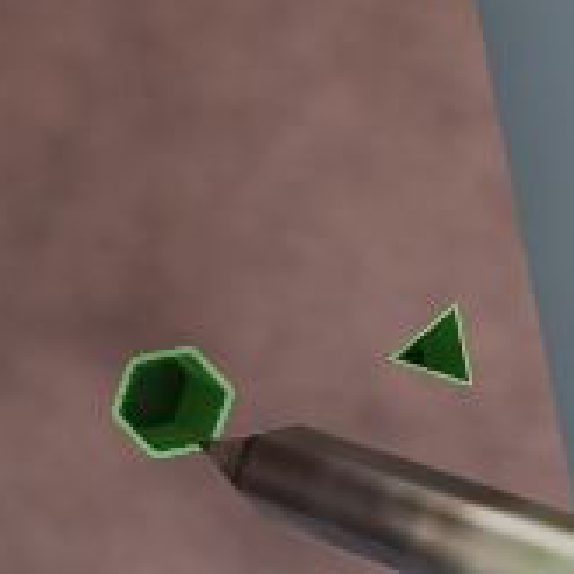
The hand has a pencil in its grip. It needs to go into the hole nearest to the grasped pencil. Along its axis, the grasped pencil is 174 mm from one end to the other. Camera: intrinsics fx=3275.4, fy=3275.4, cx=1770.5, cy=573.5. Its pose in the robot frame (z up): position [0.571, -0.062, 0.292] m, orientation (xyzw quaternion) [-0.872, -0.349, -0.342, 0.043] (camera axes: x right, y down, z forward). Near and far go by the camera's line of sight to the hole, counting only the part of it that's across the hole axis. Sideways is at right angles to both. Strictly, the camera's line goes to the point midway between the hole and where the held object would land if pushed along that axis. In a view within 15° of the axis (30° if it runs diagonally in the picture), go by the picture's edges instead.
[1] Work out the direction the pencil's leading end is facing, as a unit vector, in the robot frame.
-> [-0.11, -0.08, -0.99]
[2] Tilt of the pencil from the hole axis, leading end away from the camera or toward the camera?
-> toward
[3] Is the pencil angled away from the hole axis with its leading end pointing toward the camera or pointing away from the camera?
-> toward
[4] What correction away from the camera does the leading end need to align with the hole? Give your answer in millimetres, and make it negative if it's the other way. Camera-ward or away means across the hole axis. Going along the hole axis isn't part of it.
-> -2
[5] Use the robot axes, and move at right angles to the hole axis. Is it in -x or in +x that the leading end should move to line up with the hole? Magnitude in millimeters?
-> 2 mm -x
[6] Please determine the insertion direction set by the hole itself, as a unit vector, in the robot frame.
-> [0.00, 0.00, -1.00]
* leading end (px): (201, 444)
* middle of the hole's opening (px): (173, 402)
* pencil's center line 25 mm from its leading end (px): (347, 495)
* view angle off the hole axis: 15 degrees
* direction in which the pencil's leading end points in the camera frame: [-0.72, -0.17, 0.67]
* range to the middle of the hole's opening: 27.3 cm
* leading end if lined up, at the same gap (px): (191, 411)
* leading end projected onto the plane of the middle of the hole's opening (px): (183, 434)
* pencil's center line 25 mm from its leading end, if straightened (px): (296, 493)
